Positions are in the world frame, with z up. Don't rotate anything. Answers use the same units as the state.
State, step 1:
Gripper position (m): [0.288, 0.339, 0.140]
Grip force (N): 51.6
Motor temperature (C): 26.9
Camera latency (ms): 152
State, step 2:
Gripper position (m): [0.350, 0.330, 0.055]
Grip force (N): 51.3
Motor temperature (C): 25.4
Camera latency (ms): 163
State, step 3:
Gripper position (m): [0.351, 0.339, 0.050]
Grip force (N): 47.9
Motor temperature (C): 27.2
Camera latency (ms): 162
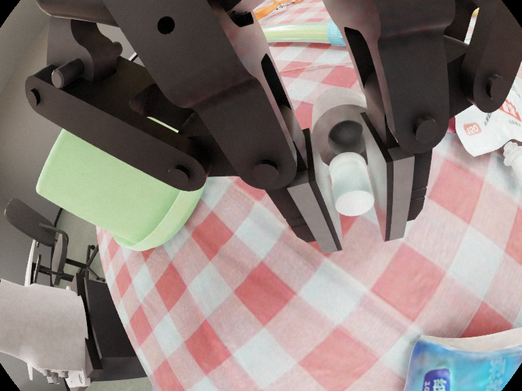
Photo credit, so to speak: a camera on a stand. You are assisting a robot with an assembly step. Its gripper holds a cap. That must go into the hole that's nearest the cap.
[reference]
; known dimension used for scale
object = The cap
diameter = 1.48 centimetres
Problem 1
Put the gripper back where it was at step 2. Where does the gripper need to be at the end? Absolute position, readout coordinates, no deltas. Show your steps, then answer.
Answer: Now at [0.351, 0.339, 0.050]
Move by [-0.001, -0.009, 0.005]
x: 0.351 - 0.001 = 0.350
y: 0.339 - 0.009 = 0.330
z: 0.050 + 0.005 = 0.055
=> [0.350, 0.330, 0.055]

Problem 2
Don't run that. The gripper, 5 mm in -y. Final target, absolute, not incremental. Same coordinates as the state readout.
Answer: [0.351, 0.334, 0.050]
